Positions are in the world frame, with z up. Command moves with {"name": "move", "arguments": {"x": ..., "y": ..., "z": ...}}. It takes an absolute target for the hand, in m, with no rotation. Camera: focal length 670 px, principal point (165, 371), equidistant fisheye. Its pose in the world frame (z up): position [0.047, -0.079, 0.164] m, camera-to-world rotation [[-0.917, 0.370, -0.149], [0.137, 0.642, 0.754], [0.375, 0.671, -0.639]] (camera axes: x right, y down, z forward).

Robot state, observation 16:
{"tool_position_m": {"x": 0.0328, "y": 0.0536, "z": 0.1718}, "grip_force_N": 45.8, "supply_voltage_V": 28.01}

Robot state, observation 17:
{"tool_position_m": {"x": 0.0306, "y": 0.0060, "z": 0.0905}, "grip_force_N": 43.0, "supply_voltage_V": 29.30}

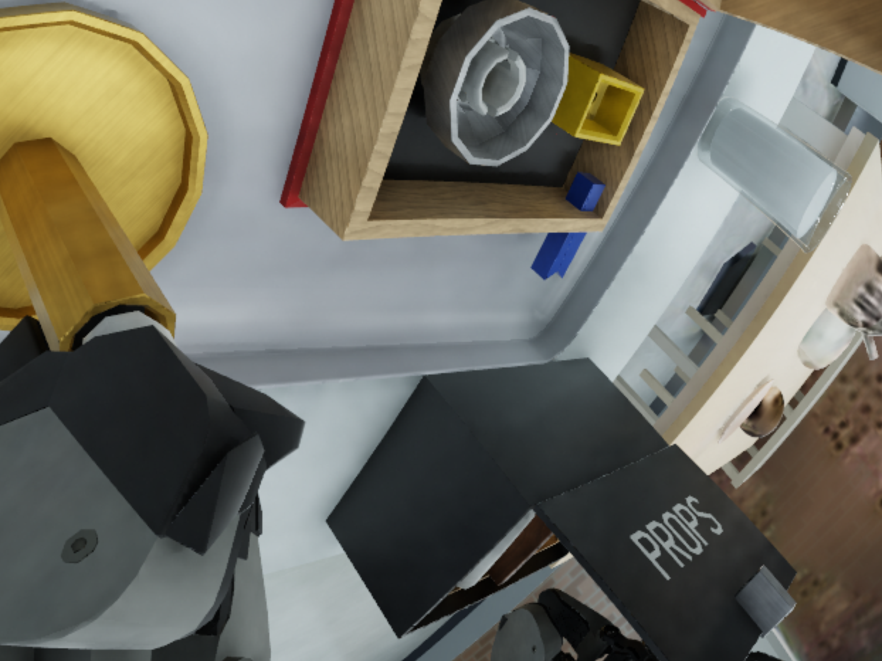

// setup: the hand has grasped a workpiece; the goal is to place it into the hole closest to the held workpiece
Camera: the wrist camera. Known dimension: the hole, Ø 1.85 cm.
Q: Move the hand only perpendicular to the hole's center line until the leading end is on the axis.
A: {"name": "move", "arguments": {"x": 0.0307, "y": 0.0104, "z": 0.0905}}
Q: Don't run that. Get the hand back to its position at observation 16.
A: {"name": "move", "arguments": {"x": 0.0328, "y": 0.0536, "z": 0.1718}}
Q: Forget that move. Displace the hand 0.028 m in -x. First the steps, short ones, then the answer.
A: Now at {"x": 0.0306, "y": 0.0060, "z": 0.0905}
Move by {"x": -0.0280, "y": 0.0000, "z": 0.0000}
x: 0.0306 - 0.0280 = 0.0026
y: 0.0060 + 0.0000 = 0.0060
z: 0.0905 + 0.0000 = 0.0905
=> {"name": "move", "arguments": {"x": 0.0026, "y": 0.0060, "z": 0.0905}}
